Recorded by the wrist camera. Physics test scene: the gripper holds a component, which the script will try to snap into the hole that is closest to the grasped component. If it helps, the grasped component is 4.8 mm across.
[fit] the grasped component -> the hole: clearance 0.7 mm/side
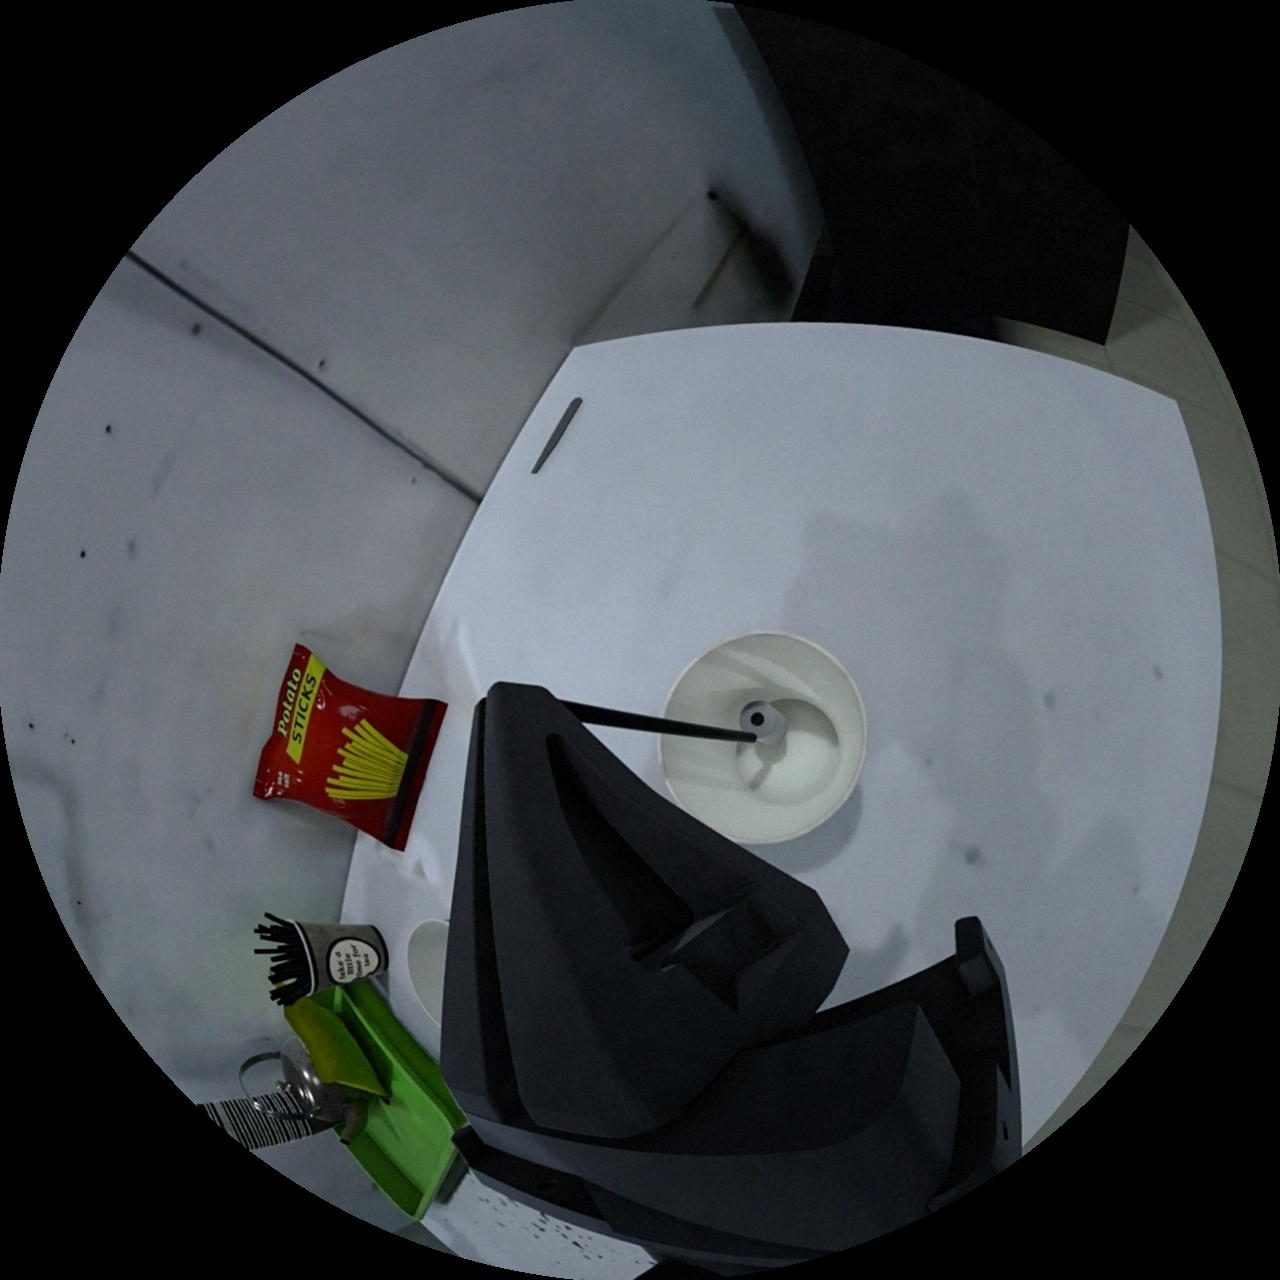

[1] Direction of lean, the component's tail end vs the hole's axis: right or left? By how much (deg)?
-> left, 12°

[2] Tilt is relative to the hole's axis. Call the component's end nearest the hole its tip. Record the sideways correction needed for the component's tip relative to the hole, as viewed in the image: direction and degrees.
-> Left, 12°

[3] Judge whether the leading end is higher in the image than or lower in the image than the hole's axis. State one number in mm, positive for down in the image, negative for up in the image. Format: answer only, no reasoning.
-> 8.3

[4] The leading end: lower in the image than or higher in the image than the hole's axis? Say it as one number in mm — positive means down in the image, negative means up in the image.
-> 8.3

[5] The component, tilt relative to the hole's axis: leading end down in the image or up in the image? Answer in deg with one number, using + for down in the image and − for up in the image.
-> -1

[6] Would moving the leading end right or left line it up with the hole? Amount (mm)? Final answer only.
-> right, 2.0 mm

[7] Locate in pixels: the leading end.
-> [751, 738]

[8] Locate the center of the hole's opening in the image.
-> [757, 719]

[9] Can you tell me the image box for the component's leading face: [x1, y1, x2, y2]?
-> [746, 732, 757, 743]

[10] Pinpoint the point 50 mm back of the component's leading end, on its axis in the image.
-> [686, 729]

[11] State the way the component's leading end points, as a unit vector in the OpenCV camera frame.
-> [0.63, 0.24, 0.74]

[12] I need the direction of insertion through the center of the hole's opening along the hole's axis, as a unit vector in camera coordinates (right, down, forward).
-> [0.45, 0.29, 0.84]

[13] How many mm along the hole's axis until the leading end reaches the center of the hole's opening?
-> Hard to tell from nearly end-on: roughly 0 to 16 mm. A look from the side would help.

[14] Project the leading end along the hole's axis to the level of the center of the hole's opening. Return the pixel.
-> [753, 738]

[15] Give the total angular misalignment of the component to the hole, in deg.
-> 12°
